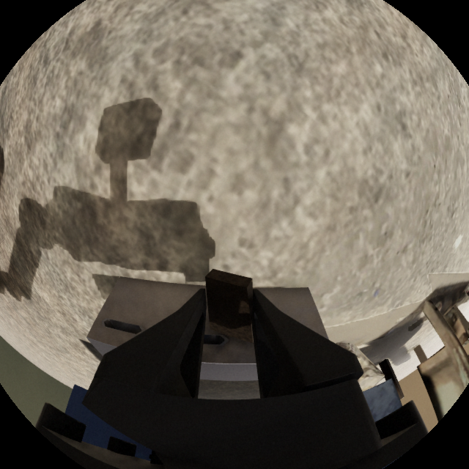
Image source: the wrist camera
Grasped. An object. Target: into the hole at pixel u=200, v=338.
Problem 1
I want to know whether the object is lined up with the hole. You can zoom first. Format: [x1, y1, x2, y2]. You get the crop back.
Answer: [150, 230, 320, 400]
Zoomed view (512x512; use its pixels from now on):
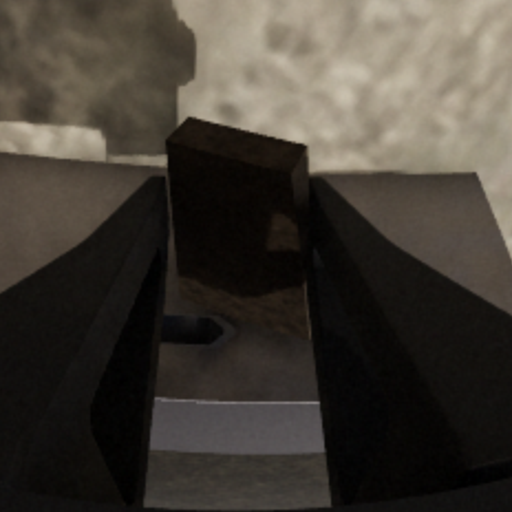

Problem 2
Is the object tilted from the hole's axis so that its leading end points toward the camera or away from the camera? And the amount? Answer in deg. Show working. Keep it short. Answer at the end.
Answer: If it were straight, the object would be seen about 30° from end-on
It's seen about 34° from end-on
Its rear end leans 34 - 30 = 4° away from the camera, so its leading end points toward the camera
Answer: toward, 4°

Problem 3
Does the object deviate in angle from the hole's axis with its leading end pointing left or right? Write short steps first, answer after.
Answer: Leading end at (243, 319)
50 mm back along its center line: (239, 169)
If it were straight, that would be at (259, 181)
The difference has a component of 18.5 px left
At about 5.44 px/mm, that's 18.5 / 5.44 = 3.4 mm
Its rear end leans asin(3.4 / 50) = 4° that way, so its leading end points right
Answer: right

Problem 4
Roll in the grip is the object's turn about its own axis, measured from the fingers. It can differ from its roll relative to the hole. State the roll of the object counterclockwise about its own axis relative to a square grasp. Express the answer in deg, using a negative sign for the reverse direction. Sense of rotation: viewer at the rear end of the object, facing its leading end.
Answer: -24

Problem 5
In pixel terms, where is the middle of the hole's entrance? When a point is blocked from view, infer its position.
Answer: (150, 327)

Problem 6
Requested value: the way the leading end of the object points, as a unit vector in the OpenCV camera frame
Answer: [0.00, 0.90, 0.44]

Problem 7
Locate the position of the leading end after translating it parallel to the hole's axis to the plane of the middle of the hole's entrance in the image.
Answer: (242, 328)

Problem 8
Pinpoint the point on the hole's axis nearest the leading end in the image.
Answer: (148, 317)
